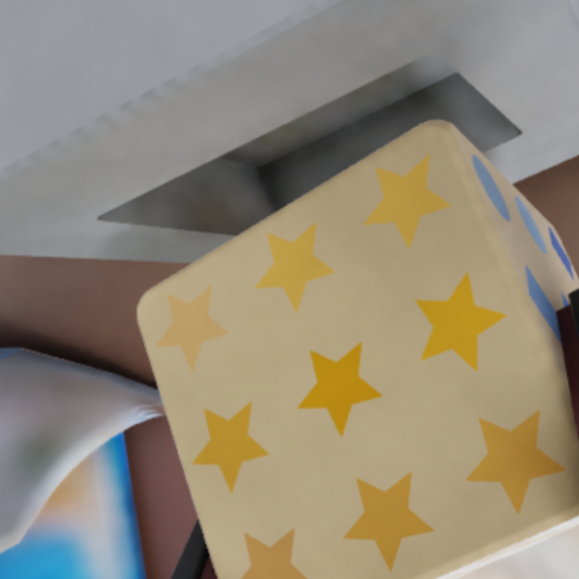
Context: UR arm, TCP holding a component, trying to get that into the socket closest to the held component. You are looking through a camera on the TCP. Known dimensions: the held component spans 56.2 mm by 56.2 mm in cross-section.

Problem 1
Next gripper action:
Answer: Tilt the component's back end 15° away from the viewer, pivoting on its leading end. Move the component 1 mm to the right and 1 mm toward the viewer. Then guide it straight in.
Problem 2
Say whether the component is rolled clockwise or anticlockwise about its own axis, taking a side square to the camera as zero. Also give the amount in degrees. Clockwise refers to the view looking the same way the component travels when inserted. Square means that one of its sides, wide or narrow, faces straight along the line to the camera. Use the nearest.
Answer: 22° anticlockwise
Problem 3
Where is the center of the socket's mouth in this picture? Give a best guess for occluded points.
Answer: [341, 170]
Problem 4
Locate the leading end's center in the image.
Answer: [370, 255]
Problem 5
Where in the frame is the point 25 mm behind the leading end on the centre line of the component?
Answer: [421, 383]
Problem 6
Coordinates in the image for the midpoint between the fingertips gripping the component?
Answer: [432, 433]
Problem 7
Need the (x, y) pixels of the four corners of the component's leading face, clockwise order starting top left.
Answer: [125, 298], [439, 105], [554, 224], [328, 347]
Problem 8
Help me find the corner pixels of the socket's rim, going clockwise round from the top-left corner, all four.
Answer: [90, 219], [434, 50], [524, 133], [286, 241]
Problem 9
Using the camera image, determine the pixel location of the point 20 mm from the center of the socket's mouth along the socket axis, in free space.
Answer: [382, 277]
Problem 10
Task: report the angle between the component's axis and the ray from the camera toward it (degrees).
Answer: 65
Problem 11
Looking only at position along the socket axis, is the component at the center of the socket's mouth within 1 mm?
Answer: No
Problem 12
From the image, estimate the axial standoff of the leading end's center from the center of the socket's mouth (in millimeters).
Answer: 16
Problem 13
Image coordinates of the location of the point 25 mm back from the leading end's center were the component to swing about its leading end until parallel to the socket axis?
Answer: [421, 388]
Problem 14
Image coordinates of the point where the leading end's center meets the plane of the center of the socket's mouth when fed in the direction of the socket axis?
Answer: [338, 172]
